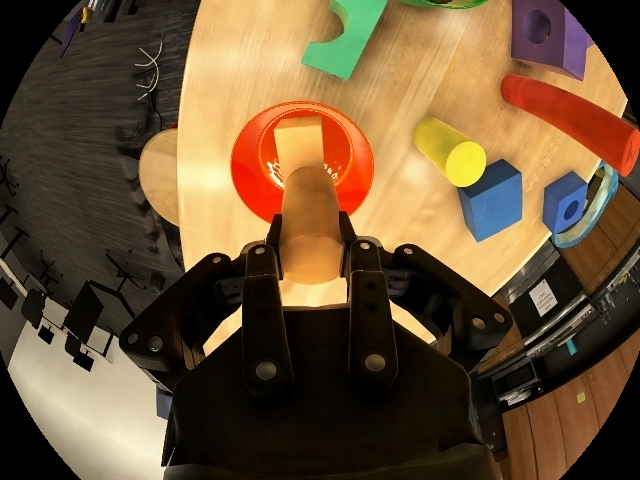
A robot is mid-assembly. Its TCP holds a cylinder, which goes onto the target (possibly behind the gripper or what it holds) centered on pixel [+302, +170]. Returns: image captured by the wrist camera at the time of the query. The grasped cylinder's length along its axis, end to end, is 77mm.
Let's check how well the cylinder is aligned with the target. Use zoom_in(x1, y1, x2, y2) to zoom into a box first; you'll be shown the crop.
zoom_in(240, 60, 470, 290)
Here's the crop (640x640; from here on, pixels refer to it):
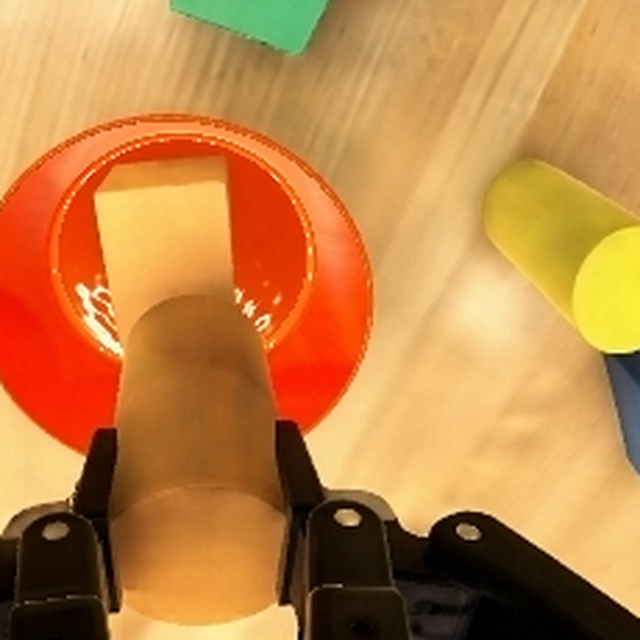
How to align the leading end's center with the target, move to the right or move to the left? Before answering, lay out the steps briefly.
Leading end at (194, 357), target at (173, 307)
Gap along the axis ≈ 23.7 mm
Pushed straight on, it lands at (198, 319)
Its miss has a component of 26.5 px to the right
Scale that way ≈ 3.3 px/mm
Offset = 26.5 / 3.3 = 8.0 mm
So: left
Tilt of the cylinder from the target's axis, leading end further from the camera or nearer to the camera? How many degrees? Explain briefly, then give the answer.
If it were straight, the cylinder would be seen about 29° from end-on
It's seen about 29° from end-on
Its tail end leans 29 - 29 = 0°
So: 0 degrees
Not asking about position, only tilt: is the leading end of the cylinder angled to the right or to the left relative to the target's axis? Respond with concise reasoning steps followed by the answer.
Leading end at (194, 357)
50 mm back along its center line: (199, 471)
If it were straight, that would be at (184, 472)
The difference has a component of 15.5 px to the right
At about 4.73 px/mm, that's 15.5 / 4.73 = 3.3 mm
Its tail end leans asin(3.3 / 50) = 4° that way, so its leading end points to the left
So: left
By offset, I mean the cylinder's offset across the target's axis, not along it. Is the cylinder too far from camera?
Yes
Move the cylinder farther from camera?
No
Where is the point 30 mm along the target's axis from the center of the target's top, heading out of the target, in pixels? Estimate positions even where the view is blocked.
(164, 355)
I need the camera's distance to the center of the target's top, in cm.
19.9 cm
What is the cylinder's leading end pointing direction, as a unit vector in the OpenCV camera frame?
[-0.06, -0.66, 0.75]
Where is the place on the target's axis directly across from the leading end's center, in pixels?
(166, 343)
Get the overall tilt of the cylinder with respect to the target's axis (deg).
4
